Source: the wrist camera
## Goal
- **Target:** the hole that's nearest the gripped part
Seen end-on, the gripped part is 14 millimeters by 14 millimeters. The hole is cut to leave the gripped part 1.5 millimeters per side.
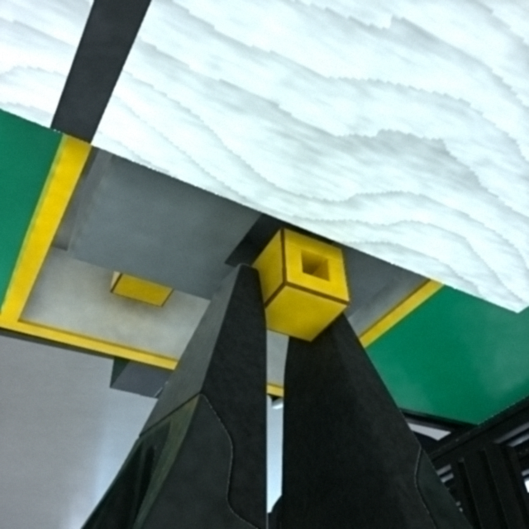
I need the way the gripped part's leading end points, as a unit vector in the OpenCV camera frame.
[-0.02, -0.75, 0.66]
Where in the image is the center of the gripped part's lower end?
[295, 258]
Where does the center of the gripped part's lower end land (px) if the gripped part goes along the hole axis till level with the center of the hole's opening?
[293, 244]
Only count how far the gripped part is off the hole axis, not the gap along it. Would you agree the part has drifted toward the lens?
Yes
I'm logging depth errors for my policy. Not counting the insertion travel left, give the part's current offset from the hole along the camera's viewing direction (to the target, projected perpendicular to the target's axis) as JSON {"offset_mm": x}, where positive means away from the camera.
{"offset_mm": -2}
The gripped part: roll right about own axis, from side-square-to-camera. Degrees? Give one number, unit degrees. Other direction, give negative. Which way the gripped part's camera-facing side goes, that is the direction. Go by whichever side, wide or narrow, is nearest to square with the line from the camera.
33
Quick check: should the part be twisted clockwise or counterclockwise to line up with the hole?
clockwise
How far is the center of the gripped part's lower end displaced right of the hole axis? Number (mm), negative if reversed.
3
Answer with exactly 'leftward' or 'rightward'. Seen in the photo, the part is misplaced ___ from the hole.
rightward
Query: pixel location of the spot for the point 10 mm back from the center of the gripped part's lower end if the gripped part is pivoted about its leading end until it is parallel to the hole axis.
[298, 298]
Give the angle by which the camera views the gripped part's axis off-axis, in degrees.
48
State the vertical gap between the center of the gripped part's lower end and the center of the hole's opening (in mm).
4
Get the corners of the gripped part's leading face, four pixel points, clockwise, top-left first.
[281, 225], [343, 248], [307, 287], [248, 268]
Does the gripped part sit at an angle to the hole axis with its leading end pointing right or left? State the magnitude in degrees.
1 deg right
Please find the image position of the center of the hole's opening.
[278, 251]
